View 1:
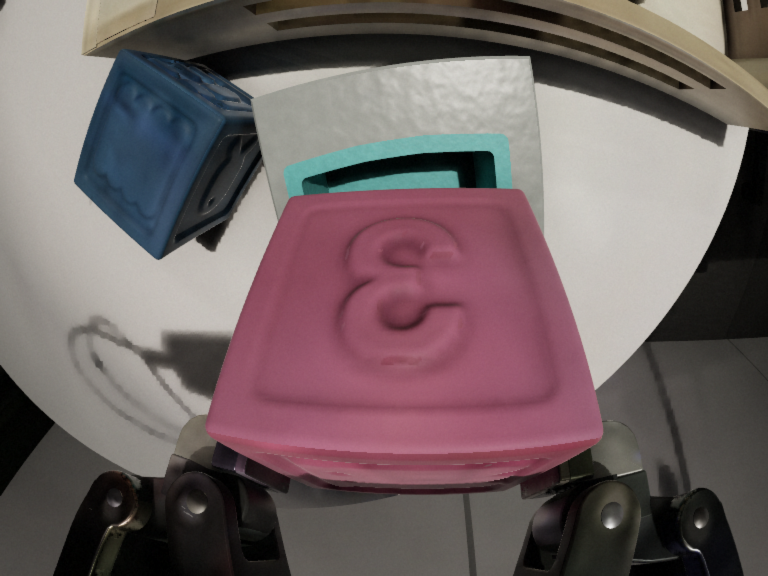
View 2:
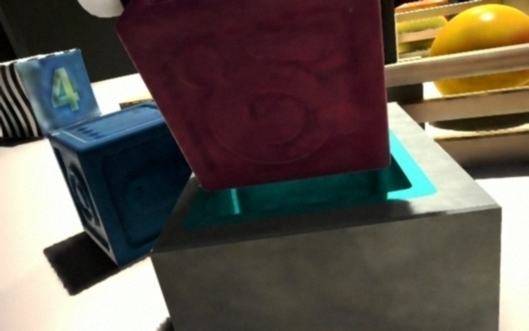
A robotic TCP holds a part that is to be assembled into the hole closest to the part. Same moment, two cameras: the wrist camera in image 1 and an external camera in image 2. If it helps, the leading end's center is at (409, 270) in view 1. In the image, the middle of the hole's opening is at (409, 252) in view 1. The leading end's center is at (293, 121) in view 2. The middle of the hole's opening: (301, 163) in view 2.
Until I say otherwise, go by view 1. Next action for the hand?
Tilt the part's rear end 23° toward the camera, pivoting on its leading end. Roll it 6° counterclockwise, as seen from its rear end. Then push it straight in.
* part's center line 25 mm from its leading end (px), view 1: (408, 352)
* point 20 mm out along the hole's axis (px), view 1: (410, 279)
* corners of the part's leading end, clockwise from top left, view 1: (288, 193), (524, 185), (490, 324), (333, 325)
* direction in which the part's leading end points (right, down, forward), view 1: [0.06, -0.76, 0.65]
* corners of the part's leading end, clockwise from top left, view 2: (225, 87), (368, 60), (392, 170), (203, 195)
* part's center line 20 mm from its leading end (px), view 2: (279, 68)
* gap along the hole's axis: 14.4 mm
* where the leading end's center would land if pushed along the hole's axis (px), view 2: (300, 163)
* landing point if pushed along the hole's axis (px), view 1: (408, 252)

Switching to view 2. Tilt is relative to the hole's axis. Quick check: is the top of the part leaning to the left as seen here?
Yes.

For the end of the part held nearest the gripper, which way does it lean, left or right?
left
